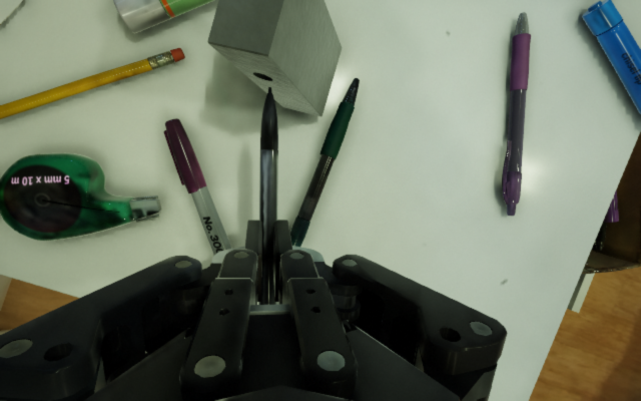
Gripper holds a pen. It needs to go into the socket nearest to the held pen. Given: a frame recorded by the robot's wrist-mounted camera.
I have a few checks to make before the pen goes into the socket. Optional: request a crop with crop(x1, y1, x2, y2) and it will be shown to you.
crop(210, 40, 330, 160)
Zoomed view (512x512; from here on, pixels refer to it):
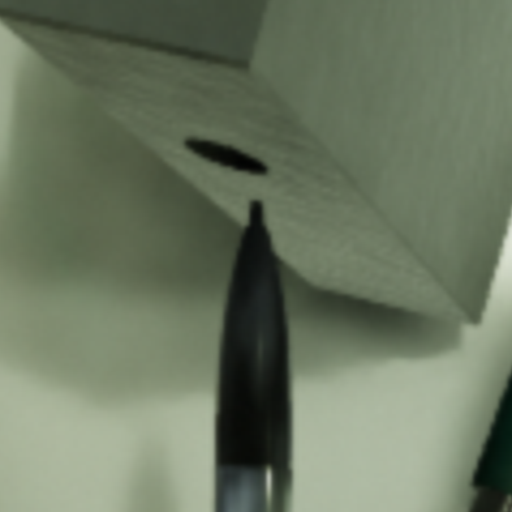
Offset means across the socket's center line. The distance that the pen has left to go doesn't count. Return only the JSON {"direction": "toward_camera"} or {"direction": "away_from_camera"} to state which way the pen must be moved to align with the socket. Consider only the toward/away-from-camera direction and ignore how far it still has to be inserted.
{"direction": "away_from_camera"}
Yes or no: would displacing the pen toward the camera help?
No
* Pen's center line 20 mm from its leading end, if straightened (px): (205, 381)
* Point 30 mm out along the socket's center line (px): (153, 413)
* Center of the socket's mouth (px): (226, 156)
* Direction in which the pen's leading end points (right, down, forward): [0.03, -0.99, -0.10]
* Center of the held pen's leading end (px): (256, 201)
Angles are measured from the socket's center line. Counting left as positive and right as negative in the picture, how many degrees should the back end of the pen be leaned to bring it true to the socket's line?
15.1°
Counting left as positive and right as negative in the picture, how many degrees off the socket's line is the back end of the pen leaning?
-15.1°
